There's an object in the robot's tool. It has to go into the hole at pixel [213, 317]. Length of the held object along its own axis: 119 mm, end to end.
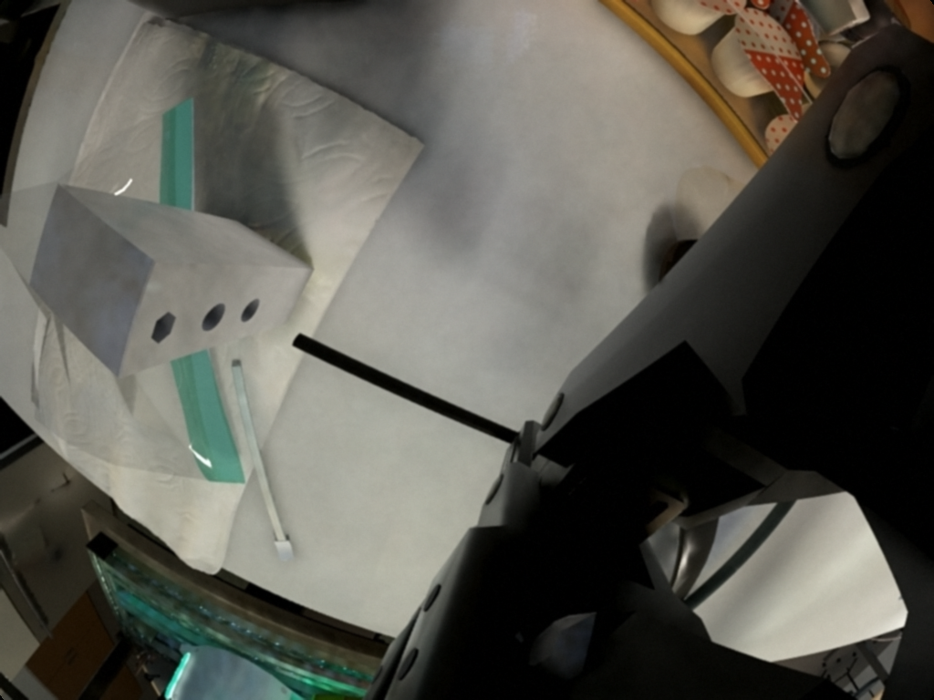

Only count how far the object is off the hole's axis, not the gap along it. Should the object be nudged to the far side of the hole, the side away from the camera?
No
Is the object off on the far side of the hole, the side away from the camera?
Yes
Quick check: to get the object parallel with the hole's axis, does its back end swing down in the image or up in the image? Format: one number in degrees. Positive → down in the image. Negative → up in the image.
5.9
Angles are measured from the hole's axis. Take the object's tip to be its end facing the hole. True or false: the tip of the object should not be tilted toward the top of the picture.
False
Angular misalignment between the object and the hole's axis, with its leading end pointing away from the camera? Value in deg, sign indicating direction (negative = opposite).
-0.6
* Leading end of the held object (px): (296, 339)
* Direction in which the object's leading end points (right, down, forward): [-0.89, -0.42, -0.15]
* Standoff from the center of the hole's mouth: 21.9 mm
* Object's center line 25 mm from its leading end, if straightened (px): (381, 391)
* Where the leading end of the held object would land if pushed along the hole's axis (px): (230, 296)
